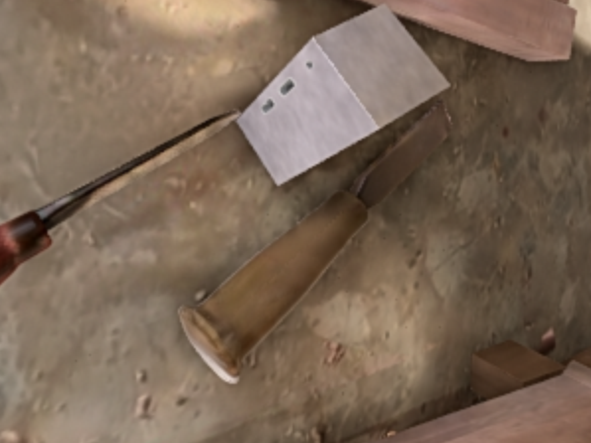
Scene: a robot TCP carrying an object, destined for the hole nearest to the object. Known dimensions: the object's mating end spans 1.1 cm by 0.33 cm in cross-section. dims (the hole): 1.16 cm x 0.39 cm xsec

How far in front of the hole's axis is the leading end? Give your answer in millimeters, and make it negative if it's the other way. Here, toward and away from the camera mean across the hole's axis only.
0.1
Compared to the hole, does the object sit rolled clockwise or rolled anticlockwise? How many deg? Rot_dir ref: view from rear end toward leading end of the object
Hard to tell from this view: probably between 5° anticlockwise and 37° anticlockwise. A closer look or another angle would help.
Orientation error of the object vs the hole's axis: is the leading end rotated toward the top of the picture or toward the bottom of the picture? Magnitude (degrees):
1° up
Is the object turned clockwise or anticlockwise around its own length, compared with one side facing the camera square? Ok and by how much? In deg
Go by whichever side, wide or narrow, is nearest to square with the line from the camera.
Can't tell exactly from this view: probably between 14° anticlockwise and 46° anticlockwise. A closer look or another angle would help.
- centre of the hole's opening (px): x=286, y=87
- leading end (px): x=239, y=111
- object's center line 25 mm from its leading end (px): x=189, y=138
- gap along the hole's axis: 25.8 mm
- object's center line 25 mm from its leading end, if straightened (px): x=189, y=137
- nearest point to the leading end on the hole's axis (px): x=239, y=111
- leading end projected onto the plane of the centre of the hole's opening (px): x=286, y=87
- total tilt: 1°
